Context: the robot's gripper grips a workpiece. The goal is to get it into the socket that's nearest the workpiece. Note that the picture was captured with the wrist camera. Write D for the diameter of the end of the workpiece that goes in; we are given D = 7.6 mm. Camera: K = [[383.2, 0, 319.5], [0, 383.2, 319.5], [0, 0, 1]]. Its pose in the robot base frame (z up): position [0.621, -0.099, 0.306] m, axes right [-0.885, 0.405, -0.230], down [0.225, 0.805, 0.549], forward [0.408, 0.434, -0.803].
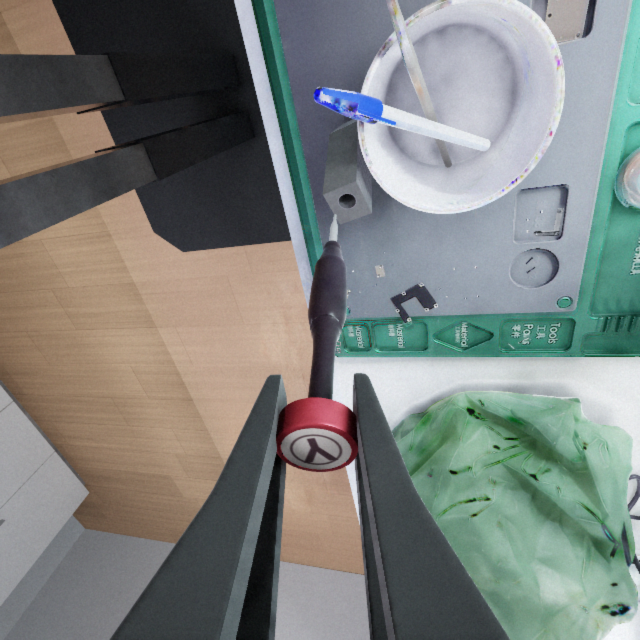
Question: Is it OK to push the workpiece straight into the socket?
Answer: Not yet. Tilt the workpiece's back end 15 degrees farther from the camera, pivoting on its leading end. Shift the workpiece 5 mm right and 3 mm closer to the camera. Then slide it straight in.

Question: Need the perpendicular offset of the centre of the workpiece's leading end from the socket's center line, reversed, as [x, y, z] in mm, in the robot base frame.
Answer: [-6.2, 0.1, 0.0]

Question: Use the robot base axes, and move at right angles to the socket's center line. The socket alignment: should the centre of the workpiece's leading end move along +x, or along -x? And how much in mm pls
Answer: 6 mm -x

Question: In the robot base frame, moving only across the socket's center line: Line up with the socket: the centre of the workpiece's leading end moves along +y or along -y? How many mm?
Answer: 0 mm

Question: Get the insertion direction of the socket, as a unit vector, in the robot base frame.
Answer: [0.00, -0.35, -0.94]

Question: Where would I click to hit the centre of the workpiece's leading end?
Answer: (335, 214)

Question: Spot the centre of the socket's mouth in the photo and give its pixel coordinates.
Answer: (347, 201)

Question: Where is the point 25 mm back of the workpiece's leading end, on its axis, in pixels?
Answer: (333, 237)

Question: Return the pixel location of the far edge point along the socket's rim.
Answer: (346, 208)

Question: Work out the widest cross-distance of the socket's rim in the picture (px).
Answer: 17

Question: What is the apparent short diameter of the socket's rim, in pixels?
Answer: 14

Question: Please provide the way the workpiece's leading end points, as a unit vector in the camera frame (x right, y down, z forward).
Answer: [0.06, -0.61, 0.79]

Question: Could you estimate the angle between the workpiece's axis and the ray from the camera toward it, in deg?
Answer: 23

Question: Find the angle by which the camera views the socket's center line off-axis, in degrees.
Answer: 36

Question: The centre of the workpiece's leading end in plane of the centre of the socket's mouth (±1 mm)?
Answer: No

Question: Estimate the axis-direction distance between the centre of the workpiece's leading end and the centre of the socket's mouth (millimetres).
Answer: 7

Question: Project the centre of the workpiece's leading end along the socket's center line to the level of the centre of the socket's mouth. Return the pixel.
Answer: (335, 205)
